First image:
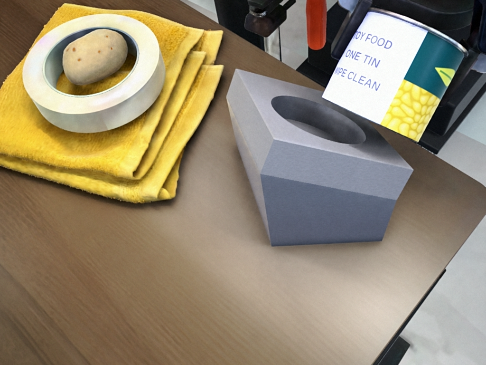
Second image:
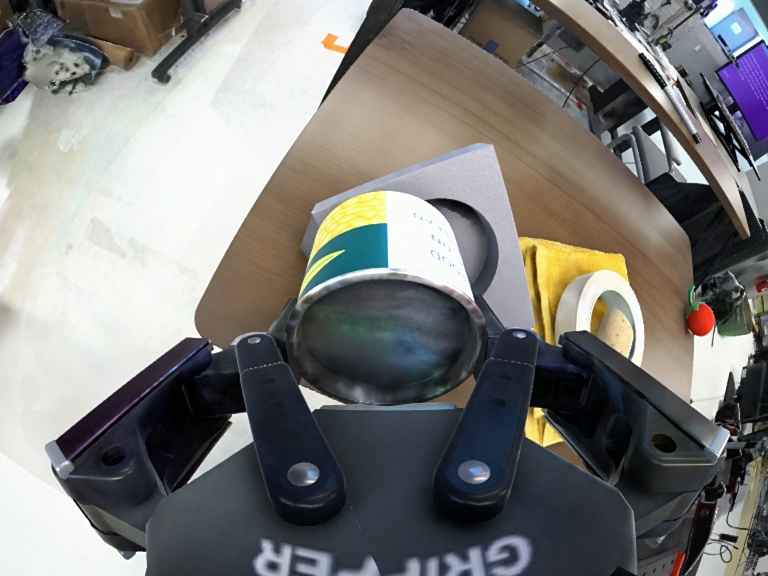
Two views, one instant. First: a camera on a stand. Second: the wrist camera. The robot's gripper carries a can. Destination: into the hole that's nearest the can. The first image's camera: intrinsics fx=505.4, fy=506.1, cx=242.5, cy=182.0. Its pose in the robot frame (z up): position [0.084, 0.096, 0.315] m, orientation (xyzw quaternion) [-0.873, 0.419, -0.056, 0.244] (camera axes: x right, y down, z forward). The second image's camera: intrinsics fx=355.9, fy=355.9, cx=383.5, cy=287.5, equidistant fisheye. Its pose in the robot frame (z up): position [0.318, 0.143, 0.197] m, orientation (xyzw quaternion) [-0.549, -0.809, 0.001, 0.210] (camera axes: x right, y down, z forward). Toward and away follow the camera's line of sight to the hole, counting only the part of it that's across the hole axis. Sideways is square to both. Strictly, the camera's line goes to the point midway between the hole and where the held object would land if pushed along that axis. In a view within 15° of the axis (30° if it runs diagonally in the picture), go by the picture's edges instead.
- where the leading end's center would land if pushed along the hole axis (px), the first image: [359, 138]
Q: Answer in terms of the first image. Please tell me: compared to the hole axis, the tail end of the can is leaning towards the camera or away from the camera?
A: away
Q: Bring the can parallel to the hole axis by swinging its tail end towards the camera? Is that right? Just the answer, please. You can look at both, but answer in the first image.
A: yes
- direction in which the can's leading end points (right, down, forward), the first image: [-0.41, 0.89, 0.22]
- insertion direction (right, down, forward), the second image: [-0.08, -0.41, 0.91]
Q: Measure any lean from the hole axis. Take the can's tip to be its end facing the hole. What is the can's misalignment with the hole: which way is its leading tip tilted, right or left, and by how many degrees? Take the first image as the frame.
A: Left, 2 degrees
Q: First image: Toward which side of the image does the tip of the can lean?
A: Left
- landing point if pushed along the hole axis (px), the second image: [382, 247]
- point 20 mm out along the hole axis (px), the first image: [331, 89]
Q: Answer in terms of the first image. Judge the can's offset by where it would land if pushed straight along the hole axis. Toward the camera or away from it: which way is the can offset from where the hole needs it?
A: Toward
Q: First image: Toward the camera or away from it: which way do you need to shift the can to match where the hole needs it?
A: Away
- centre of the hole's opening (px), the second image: [438, 262]
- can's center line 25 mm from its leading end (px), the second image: [385, 292]
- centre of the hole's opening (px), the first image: [318, 118]
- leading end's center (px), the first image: [368, 120]
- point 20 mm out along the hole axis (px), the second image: [448, 277]
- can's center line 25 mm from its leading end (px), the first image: [388, 81]
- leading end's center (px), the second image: [385, 256]
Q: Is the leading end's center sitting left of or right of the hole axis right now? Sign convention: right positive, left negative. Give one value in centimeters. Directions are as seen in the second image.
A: -2.15
